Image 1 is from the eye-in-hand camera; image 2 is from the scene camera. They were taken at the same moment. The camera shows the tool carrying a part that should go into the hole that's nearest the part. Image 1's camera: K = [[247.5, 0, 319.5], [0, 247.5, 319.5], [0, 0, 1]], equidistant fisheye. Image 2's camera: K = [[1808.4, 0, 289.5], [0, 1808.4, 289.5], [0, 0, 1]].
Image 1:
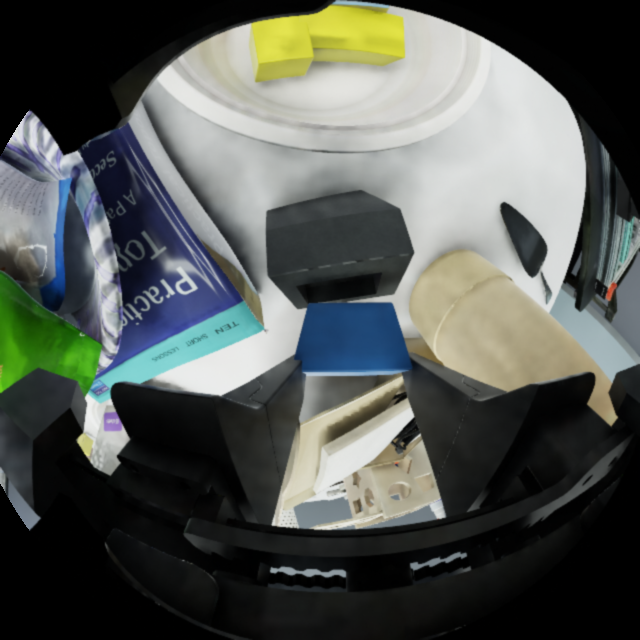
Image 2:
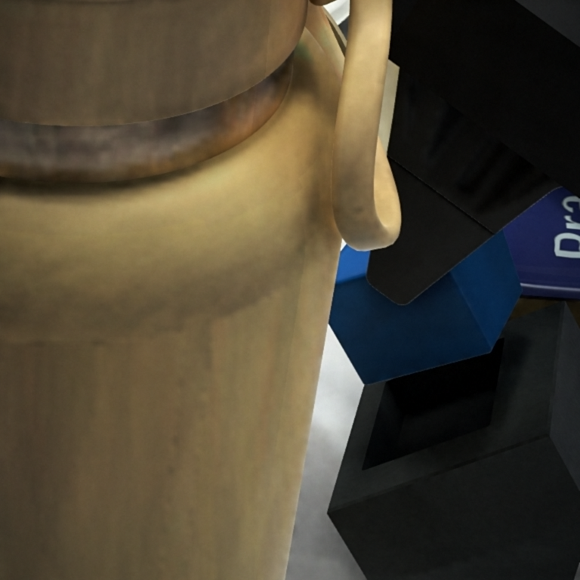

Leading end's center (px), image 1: (348, 313)
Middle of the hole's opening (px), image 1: (340, 290)
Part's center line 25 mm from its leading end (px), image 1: (349, 366)
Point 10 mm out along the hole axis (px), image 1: (343, 307)
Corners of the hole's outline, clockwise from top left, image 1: (295, 286), (382, 272), (376, 294), (308, 304)
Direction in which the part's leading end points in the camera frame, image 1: [0.00, -0.96, 0.27]
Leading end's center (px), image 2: (445, 338)
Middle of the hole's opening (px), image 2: (434, 402)
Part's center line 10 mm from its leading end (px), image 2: (429, 301)
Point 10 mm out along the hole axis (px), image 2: (416, 370)
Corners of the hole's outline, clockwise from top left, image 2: (385, 381), (504, 336), (489, 425), (361, 471)
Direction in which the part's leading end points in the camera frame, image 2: [0.39, 0.88, 0.26]
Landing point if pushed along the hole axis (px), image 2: (474, 391)
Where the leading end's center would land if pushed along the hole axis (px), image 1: (343, 282)

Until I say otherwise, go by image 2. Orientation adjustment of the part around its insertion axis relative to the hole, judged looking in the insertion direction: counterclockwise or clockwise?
counterclockwise

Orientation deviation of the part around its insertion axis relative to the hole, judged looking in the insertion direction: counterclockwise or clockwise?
clockwise

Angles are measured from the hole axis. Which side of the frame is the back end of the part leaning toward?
Right

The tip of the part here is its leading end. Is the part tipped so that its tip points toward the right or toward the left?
Its tip points toward the left.

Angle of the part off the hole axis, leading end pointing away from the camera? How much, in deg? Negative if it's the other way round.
-5

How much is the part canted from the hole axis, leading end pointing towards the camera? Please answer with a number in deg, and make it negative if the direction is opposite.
+5

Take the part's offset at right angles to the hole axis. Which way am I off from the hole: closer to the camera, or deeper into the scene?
Closer to the camera.

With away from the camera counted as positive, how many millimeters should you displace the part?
5.8 mm

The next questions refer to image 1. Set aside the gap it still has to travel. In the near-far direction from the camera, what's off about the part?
It's too near the camera.

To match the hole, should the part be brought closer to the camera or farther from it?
Farther

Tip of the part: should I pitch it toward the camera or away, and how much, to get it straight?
Toward, 4°

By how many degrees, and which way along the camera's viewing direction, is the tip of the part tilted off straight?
4° away from the camera
